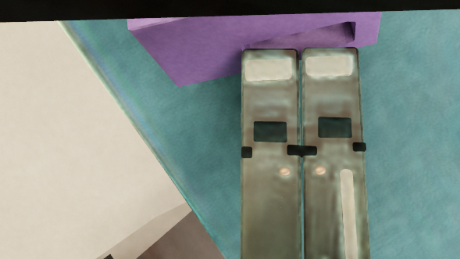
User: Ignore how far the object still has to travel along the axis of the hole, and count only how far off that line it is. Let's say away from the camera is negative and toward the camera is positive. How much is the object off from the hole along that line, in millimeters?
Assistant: +2.5 mm
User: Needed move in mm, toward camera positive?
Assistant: -2.5 mm
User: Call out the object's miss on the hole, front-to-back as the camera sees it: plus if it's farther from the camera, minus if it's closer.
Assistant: -2.5 mm
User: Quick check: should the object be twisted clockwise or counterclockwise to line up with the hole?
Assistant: counterclockwise
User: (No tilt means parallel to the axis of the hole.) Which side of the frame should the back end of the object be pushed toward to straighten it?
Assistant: Right
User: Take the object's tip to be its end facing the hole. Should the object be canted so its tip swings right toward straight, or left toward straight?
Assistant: Left
